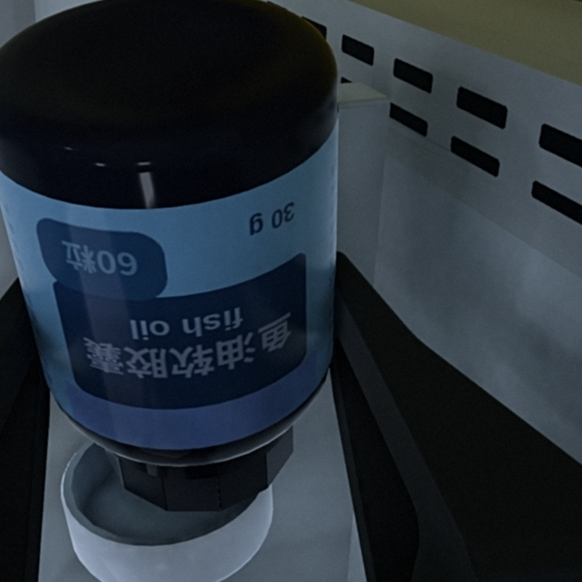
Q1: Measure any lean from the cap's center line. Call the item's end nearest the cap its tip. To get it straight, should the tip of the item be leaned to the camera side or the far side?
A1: Lean it 11° to the camera side.

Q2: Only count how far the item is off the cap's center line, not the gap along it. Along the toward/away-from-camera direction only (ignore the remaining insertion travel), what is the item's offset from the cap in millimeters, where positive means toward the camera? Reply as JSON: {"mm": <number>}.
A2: {"mm": 4.0}

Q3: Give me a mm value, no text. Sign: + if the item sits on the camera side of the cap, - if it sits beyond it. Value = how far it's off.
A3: 4.0

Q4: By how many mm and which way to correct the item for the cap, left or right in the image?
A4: 7.9 mm left
